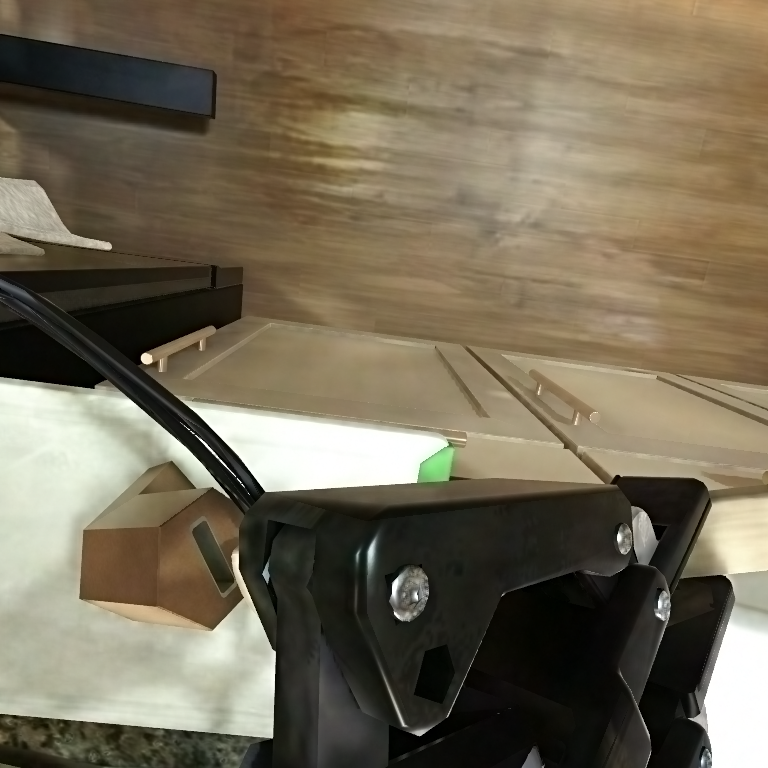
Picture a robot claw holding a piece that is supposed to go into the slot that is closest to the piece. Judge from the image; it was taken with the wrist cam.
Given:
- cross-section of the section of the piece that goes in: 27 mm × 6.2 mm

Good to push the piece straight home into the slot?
No. Swing the piece's tail end 6 degrees toward the bottom of the picture and 8 degrees to the near side, pivoting on its leading end. Twist it 4 degrees counterclockwise, as seen from its tail end. Shift the piece 8 mm toward the top of the picture and 4 mm to the near side. Then push it straight in.
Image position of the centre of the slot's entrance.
[213, 557]
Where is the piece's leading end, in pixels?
[241, 581]
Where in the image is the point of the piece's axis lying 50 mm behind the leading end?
[362, 568]
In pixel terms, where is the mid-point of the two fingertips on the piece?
[675, 535]
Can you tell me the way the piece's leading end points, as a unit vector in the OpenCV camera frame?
[-0.90, 0.23, 0.38]
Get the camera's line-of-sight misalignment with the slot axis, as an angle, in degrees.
38 degrees
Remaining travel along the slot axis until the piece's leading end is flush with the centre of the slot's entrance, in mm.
12 mm
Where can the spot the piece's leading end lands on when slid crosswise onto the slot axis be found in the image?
[235, 557]
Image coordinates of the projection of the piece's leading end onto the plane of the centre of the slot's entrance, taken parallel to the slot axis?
[219, 580]
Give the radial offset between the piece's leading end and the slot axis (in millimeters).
9 mm
